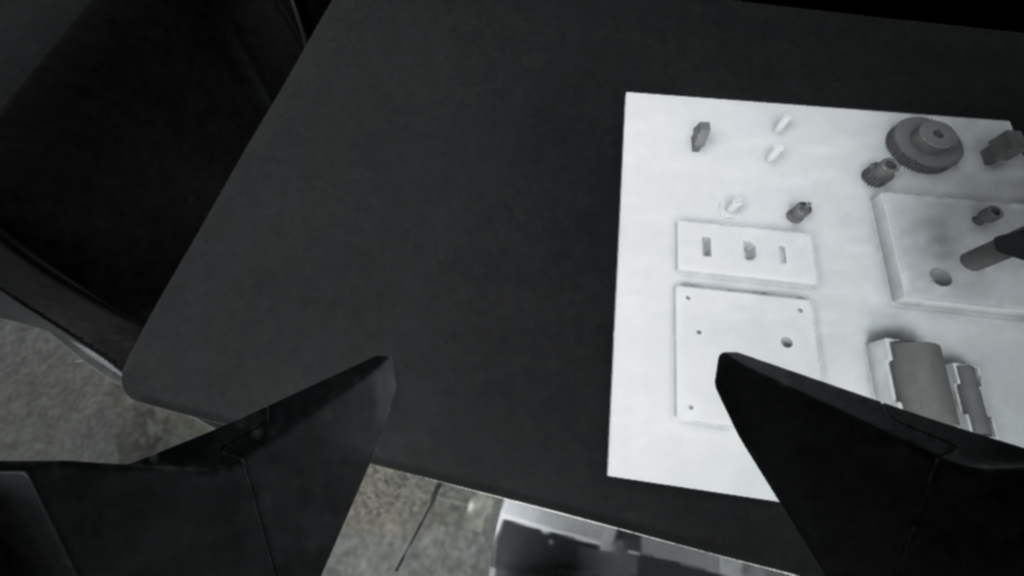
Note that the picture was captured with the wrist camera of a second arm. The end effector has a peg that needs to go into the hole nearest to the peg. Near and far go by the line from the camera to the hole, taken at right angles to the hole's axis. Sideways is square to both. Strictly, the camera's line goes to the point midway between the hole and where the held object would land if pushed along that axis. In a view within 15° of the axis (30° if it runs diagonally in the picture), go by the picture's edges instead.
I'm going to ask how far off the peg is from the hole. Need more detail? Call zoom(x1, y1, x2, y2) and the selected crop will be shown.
zoom(920, 230, 1020, 330)
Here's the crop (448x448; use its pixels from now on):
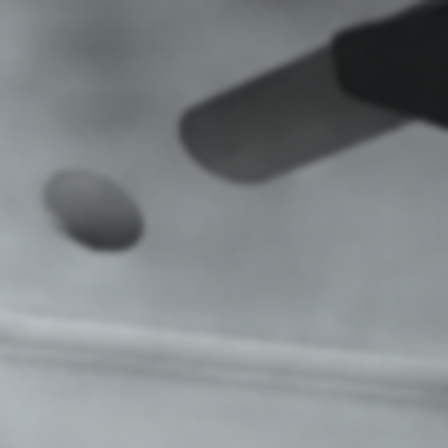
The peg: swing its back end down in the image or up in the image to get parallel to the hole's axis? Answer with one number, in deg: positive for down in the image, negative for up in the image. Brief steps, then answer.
Leading end at (226, 144)
10 mm back along its center line: (287, 118)
If it were straight, that would be at (287, 119)
The difference has a component of 1.1 px up in the image
At about 6.73 px/mm, that's 1.1 / 6.73 = 0.2 mm
Its back end leans asin(0.2 / 10) = 1° that way, so its leading end points down in the image
Answer: 1
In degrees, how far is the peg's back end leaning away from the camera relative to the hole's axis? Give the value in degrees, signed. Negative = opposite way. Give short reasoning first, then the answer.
If it were straight, the peg would be seen about 51° from end-on
It's seen about 53° from end-on
Its back end leans 53 - 51 = 2° farther from the camera, so its leading end points closer to the camera
Answer: 2
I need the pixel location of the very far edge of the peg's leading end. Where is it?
(263, 129)
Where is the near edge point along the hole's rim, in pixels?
(56, 225)
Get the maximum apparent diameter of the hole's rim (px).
108 px
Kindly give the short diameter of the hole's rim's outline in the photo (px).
72 px
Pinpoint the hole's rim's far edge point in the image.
(131, 194)
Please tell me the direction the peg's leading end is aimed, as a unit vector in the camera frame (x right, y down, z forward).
[0.02, 0.39, 0.92]
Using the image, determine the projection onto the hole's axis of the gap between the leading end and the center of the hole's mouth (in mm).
23.9 mm
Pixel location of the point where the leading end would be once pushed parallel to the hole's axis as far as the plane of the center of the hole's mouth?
(94, 199)
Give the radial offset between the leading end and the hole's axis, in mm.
2.3 mm
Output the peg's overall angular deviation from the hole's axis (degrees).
1 degree
